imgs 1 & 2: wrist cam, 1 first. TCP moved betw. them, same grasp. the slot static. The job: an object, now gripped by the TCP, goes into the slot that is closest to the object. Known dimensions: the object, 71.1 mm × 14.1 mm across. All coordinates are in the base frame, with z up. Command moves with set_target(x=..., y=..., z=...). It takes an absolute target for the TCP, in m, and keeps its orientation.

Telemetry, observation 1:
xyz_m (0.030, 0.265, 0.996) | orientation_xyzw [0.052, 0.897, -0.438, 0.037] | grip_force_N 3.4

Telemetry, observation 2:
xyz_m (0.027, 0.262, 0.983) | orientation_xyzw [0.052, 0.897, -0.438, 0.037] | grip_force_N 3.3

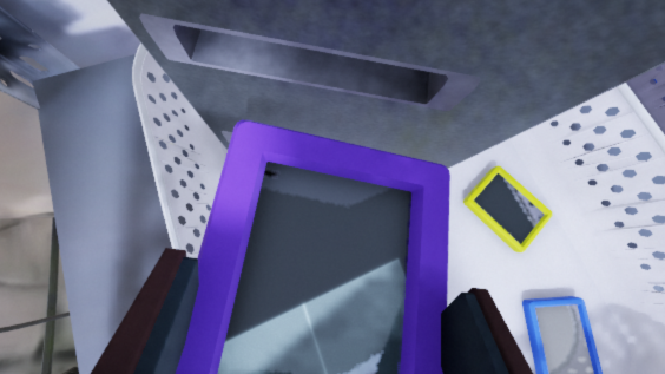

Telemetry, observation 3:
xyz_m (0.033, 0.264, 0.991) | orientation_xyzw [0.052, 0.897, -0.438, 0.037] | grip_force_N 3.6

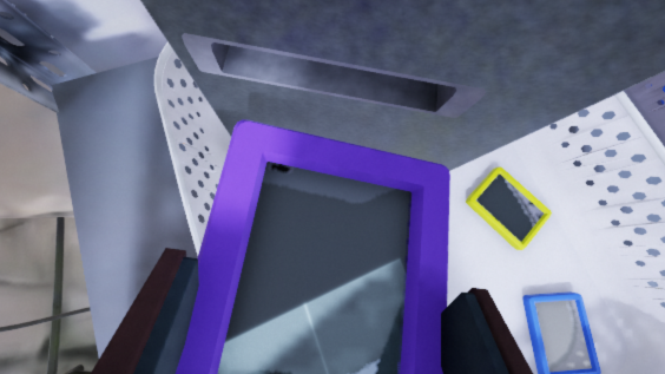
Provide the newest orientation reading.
[0.052, 0.897, -0.438, 0.037]
